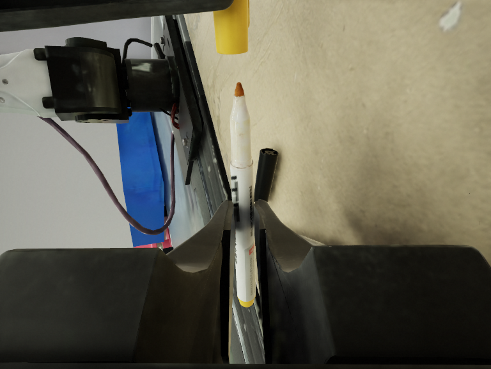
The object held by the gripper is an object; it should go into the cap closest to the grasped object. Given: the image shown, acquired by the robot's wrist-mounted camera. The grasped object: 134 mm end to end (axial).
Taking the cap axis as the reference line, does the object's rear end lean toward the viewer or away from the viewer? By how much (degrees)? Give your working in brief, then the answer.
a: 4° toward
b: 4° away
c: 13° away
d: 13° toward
Leading end at [239, 82]
50 mm back along its center line: [242, 192]
If it were straight, that would be at [243, 196]
The difference has a component of 4.1 px away from the viewer
At about 1.28 px/mm, that's 4.1 / 1.28 = 3.2 mm
Its rear end leans asin(3.2 / 50) = 4° that way, so its leading end points toward the viewer
Answer: b
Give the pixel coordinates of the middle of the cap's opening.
[232, 51]
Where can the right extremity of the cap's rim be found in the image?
[246, 50]
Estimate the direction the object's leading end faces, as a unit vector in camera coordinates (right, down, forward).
[-0.02, -0.80, -0.60]
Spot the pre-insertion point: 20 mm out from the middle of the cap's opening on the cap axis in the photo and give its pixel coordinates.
[235, 108]
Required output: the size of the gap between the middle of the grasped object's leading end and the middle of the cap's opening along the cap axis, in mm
10.3
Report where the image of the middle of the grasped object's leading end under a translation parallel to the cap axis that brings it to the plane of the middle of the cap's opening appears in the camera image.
[237, 51]
